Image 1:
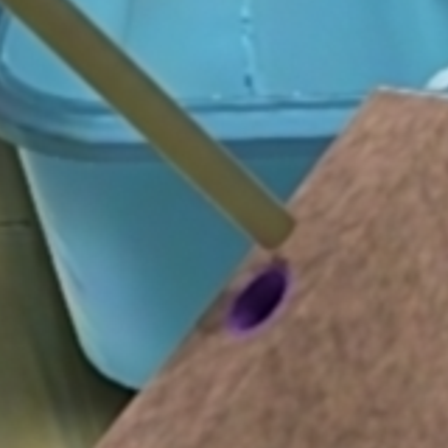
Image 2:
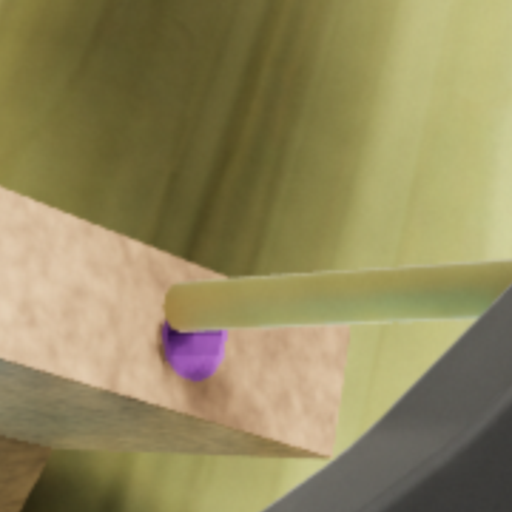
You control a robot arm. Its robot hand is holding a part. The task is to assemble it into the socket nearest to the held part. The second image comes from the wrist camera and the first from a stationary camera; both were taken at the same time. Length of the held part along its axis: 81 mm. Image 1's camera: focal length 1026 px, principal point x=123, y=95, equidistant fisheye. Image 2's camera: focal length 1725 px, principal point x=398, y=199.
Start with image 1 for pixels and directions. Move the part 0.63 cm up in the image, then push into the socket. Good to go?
Not yet. That move goes the wrong way. Shift the part 0.63 cm down in the image. Then push it straight in.
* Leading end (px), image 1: x=278, y=232
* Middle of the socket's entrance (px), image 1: x=258, y=300
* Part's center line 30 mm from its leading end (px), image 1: x=59, y=28
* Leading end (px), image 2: x=180, y=306
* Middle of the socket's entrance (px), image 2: x=195, y=335
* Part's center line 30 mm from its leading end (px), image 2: x=455, y=292
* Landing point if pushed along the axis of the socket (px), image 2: x=151, y=307
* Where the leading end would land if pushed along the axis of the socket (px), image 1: x=301, y=253
